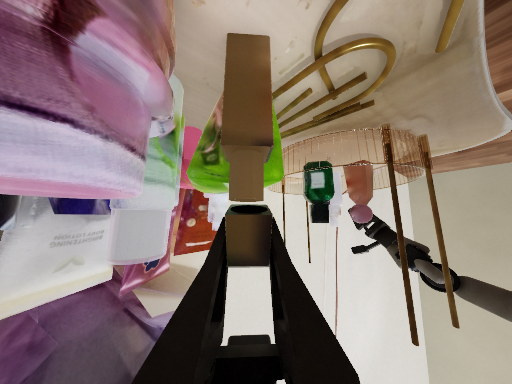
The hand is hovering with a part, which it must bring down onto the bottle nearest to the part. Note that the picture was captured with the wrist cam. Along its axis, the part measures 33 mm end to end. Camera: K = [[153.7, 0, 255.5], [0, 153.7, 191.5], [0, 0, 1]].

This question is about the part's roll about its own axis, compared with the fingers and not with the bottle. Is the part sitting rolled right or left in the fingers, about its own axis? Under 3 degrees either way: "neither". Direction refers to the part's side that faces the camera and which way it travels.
neither
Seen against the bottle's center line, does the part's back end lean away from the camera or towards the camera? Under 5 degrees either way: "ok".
away
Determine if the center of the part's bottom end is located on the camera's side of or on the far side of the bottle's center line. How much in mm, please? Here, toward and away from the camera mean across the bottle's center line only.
Can't tell exactly from this view: probably between 6.0 mm to the camera's side and 20.0 mm to the far side. A closer look or another angle would help.
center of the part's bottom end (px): (249, 208)
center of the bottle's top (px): (246, 200)
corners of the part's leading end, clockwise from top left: (230, 204), (266, 204), (273, 215), (224, 214)
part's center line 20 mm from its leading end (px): (248, 237)
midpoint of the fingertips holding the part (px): (248, 218)
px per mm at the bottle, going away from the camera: 0.2
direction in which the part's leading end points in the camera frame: [0.02, -0.99, -0.11]
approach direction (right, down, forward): [0.00, -0.99, 0.16]
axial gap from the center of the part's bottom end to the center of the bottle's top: 5.2 mm
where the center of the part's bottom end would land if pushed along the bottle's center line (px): (249, 200)
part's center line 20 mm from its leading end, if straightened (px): (248, 240)
